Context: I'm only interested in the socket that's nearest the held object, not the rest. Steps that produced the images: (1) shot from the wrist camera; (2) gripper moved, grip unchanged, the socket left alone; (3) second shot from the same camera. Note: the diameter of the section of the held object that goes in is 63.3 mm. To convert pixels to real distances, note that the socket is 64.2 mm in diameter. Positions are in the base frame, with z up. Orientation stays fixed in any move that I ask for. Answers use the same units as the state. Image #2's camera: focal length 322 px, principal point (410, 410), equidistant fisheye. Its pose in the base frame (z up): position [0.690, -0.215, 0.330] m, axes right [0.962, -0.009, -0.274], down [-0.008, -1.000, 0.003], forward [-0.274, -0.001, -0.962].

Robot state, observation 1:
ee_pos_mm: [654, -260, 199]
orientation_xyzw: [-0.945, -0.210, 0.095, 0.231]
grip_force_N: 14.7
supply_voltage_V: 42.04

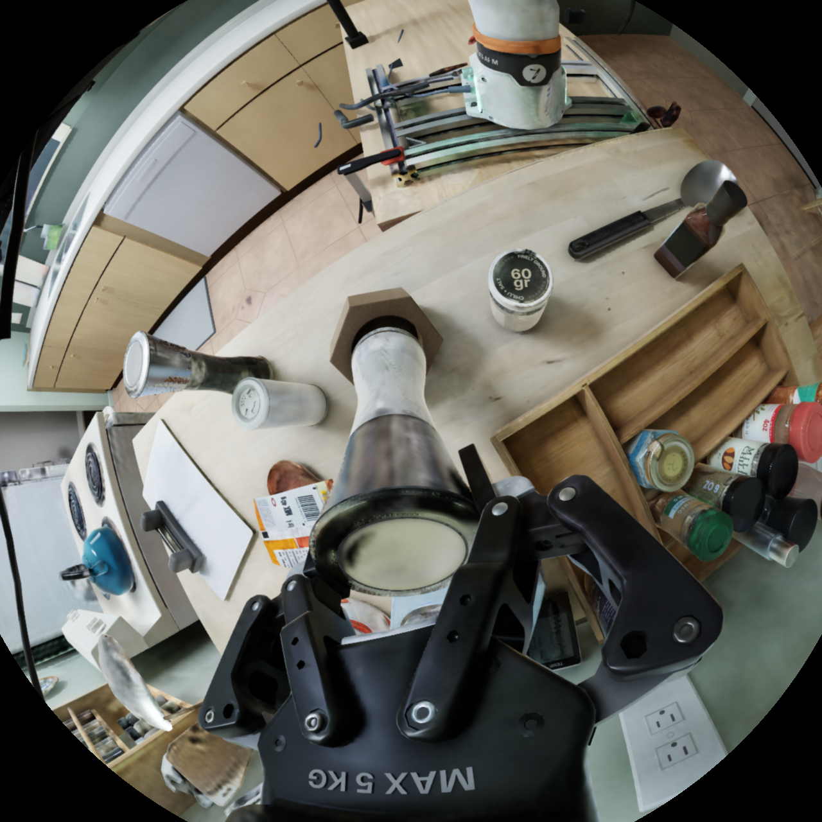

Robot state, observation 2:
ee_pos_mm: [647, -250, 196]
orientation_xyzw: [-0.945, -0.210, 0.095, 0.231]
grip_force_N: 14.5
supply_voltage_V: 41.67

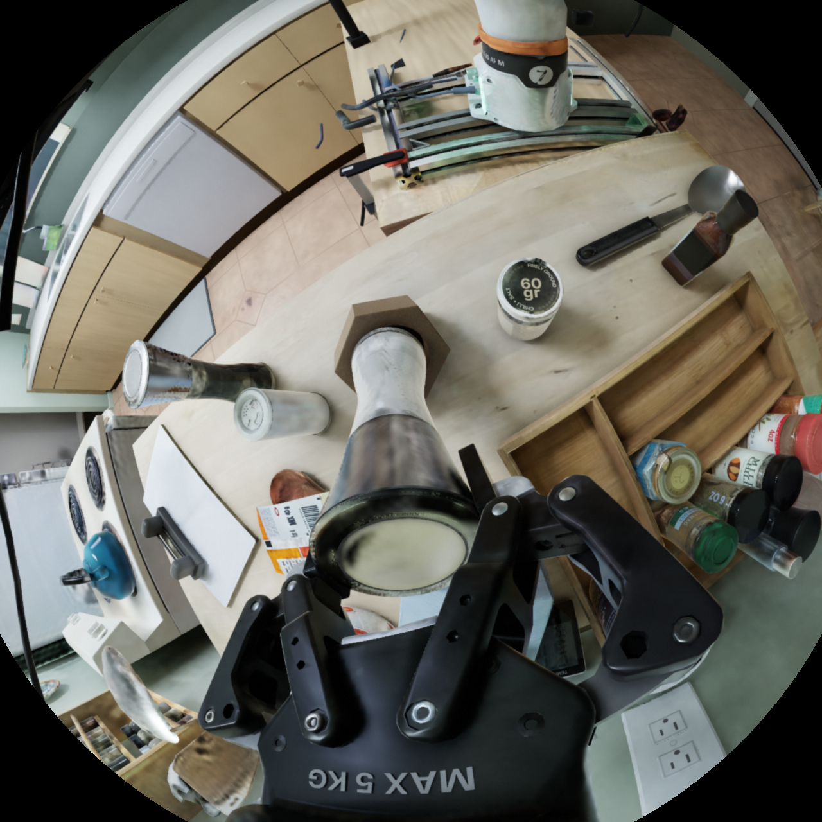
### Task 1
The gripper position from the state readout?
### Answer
[647, -250, 196]
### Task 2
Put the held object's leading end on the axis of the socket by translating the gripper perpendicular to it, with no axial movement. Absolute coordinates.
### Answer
[652, -250, 193]
